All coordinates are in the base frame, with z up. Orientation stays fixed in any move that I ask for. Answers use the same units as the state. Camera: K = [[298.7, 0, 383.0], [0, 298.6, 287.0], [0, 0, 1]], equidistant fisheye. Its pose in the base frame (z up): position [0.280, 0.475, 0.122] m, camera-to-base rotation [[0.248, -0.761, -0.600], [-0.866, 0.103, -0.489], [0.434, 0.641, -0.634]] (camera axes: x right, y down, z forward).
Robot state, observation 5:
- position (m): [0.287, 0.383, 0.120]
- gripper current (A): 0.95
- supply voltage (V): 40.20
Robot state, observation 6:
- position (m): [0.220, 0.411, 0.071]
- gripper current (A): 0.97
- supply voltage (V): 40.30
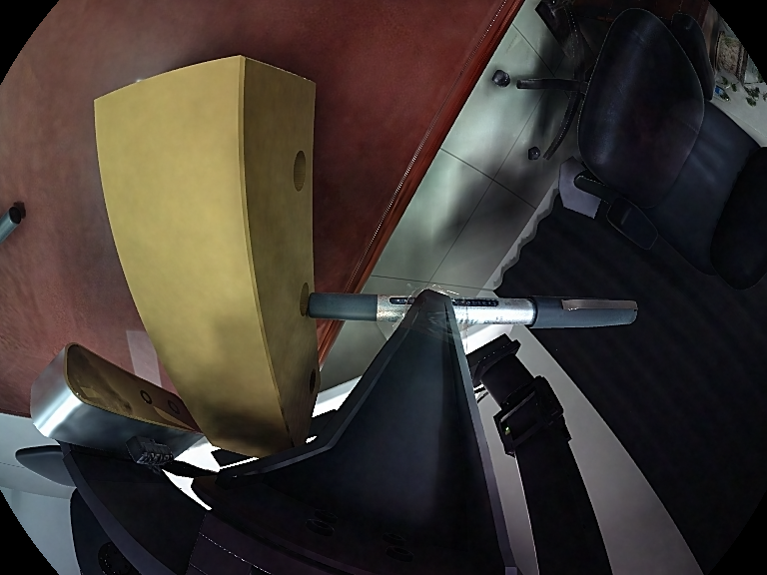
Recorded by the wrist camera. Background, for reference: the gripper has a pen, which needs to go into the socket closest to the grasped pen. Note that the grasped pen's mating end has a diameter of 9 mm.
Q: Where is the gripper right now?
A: [0.220, 0.411, 0.071]
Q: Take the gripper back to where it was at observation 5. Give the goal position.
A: [0.287, 0.383, 0.120]
